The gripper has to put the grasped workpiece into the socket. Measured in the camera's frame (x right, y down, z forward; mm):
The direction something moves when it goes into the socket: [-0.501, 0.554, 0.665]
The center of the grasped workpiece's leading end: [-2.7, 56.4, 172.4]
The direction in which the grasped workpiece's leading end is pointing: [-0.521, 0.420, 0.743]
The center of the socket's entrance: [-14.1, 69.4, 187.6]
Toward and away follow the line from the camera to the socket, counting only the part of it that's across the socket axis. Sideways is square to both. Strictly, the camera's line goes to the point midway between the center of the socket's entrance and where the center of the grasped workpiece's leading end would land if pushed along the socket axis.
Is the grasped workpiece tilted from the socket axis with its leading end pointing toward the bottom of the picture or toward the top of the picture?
up
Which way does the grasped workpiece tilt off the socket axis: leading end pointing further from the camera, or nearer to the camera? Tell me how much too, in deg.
4 degrees further
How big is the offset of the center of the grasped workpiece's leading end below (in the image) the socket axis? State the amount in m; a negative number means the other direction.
-0.0003
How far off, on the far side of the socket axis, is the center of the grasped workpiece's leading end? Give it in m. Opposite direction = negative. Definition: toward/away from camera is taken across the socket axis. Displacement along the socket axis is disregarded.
0.0001
